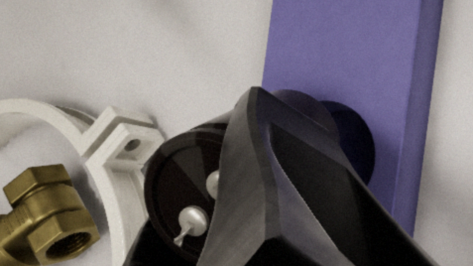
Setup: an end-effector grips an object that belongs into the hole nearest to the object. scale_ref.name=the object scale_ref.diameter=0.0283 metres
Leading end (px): (290, 140)
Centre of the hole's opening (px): (320, 157)
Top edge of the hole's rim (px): (334, 101)
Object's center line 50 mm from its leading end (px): (204, 206)
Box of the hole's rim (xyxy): [271, 100, 375, 214]
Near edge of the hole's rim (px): (373, 170)
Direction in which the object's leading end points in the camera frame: [0.29, -0.30, 0.91]
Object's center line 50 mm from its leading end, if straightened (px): (170, 108)
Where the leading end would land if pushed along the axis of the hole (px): (306, 144)

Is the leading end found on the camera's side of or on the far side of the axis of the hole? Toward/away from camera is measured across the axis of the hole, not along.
Far side

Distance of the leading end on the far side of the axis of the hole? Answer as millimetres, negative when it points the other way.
5

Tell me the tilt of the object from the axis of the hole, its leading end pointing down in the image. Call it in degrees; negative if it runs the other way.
-19

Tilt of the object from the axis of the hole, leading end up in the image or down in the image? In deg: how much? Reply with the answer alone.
Up, 19°

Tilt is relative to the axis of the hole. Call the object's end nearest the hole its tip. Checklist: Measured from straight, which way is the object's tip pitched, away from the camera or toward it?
The tip is pitched 12° away from the camera.

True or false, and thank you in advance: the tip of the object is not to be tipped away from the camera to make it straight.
True
